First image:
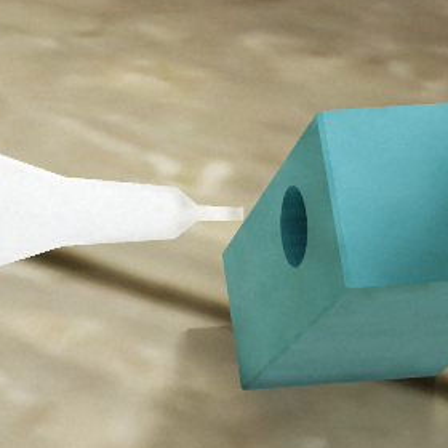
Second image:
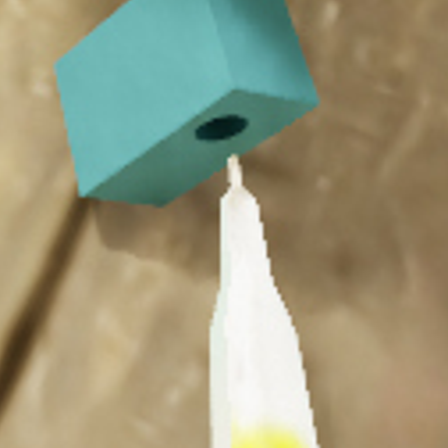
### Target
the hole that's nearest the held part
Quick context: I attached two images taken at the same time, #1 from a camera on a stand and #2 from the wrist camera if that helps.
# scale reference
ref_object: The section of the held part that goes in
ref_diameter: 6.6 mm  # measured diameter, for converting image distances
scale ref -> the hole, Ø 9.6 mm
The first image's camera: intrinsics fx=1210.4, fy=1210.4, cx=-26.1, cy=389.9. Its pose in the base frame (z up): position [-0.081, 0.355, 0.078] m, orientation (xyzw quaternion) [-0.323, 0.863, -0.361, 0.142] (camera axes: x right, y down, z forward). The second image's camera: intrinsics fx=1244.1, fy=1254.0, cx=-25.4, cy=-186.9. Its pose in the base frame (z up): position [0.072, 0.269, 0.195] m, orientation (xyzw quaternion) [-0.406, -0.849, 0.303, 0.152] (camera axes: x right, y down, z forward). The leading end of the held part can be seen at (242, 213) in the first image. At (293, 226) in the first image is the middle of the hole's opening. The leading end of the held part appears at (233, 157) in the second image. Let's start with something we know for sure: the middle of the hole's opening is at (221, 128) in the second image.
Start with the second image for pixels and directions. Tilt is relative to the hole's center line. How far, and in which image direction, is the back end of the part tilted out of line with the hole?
9° to the left
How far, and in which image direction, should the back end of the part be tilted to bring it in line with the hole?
9° to the right
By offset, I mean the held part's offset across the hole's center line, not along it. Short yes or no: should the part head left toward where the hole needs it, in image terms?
Yes
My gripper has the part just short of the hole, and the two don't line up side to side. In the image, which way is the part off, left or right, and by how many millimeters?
Right, 0.6 mm
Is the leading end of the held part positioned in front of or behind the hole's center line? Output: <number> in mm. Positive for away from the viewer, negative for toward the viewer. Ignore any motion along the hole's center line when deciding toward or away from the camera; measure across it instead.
-2.3
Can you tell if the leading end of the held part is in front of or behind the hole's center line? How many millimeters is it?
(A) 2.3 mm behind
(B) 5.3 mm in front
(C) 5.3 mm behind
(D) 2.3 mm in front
D
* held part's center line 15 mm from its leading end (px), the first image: (113, 212)
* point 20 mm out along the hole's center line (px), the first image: (126, 238)
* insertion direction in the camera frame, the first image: [1.00, -0.07, 0.06]
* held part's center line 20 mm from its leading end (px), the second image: (246, 276)
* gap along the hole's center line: 6.4 mm
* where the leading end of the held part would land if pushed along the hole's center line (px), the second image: (223, 122)
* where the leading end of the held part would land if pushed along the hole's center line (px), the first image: (296, 210)
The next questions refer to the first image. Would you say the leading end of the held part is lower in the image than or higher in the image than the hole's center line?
higher
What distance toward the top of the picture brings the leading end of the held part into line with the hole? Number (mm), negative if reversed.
-1.9
